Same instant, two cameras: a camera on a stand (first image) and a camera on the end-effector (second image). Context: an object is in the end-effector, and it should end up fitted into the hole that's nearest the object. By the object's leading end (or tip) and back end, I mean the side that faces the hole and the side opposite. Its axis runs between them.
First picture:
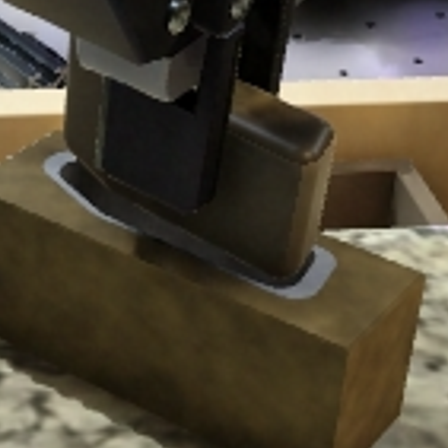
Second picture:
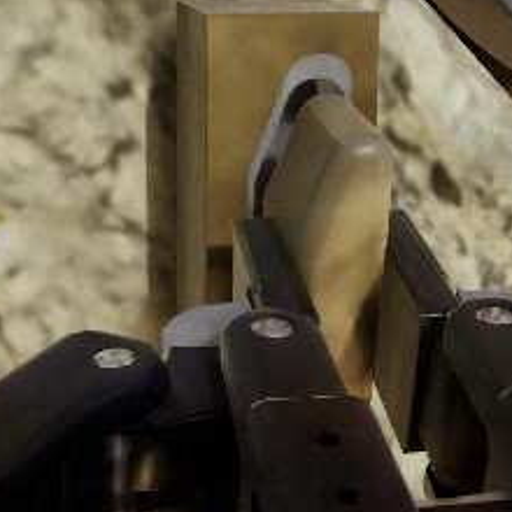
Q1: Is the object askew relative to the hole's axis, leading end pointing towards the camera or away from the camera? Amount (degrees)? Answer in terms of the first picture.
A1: away, 7°
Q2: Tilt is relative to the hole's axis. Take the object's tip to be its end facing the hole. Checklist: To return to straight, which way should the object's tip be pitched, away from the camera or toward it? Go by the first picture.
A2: The tip should be pitched 7° toward the camera.
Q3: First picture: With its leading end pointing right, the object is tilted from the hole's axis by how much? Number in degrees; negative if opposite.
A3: -3
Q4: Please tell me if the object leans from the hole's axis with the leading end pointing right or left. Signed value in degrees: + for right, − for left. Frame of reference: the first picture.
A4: -3
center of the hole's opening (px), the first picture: x=175, y=219
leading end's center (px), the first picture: x=177, y=206
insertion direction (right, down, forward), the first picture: [-0.05, 0.84, 0.53]
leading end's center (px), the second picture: x=298, y=252
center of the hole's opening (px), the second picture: x=295, y=245
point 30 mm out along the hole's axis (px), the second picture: x=347, y=305
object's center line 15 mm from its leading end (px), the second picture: x=315, y=290
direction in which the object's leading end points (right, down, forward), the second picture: [-0.03, -0.28, 0.96]
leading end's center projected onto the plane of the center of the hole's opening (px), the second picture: x=294, y=247
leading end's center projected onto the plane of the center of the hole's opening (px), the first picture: x=175, y=220
